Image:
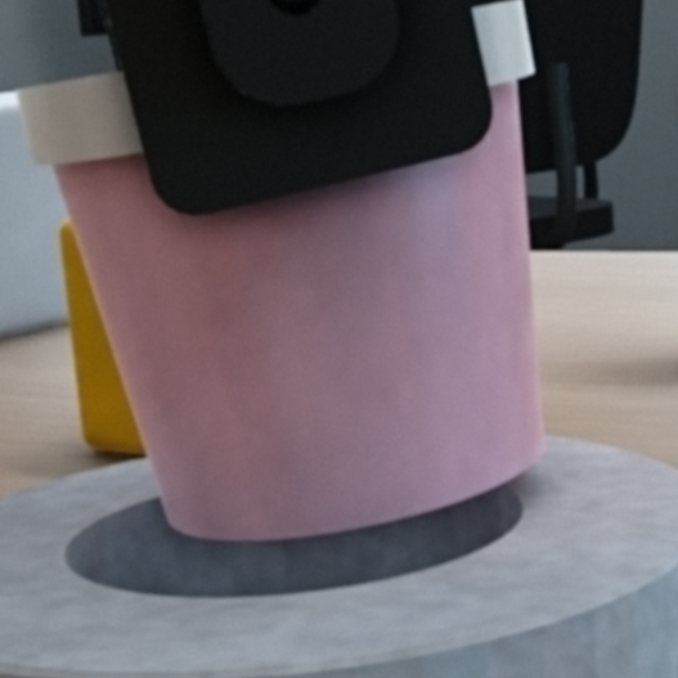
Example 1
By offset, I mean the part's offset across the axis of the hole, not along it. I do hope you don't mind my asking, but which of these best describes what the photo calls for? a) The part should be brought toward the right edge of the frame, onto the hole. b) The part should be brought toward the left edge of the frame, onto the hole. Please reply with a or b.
b

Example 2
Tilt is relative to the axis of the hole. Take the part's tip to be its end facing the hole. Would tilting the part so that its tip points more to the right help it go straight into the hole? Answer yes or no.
no

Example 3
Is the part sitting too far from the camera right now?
Yes

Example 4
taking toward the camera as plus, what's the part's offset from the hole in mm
-10.0 mm

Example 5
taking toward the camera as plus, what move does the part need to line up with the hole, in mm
+10.0 mm
